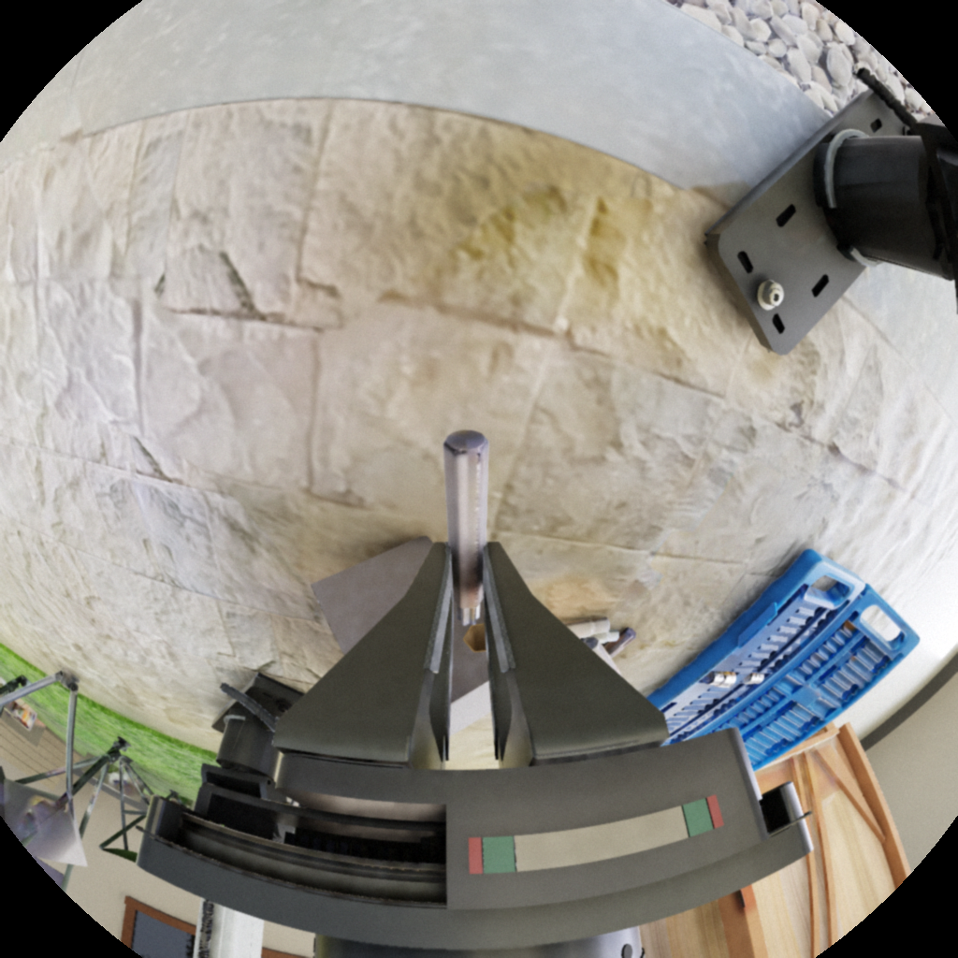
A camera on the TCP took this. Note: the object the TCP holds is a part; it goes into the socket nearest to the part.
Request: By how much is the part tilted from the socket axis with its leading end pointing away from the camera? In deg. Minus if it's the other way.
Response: 5
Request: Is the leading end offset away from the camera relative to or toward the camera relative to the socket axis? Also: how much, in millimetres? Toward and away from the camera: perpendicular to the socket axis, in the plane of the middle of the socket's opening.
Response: Toward, 6 mm
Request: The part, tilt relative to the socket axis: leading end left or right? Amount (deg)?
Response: Left, 3 deg
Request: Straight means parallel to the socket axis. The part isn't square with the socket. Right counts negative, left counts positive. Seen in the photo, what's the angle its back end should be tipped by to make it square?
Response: 3°
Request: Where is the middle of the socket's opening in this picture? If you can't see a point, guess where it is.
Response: x=482, y=637
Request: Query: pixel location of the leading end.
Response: x=468, y=617
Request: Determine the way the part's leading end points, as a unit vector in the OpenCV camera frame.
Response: [-0.01, 0.80, 0.60]
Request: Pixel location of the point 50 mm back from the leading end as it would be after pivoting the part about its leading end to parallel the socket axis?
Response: x=457, y=506
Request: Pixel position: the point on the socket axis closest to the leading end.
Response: x=480, y=604
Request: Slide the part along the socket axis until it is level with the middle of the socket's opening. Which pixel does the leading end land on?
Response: x=472, y=650
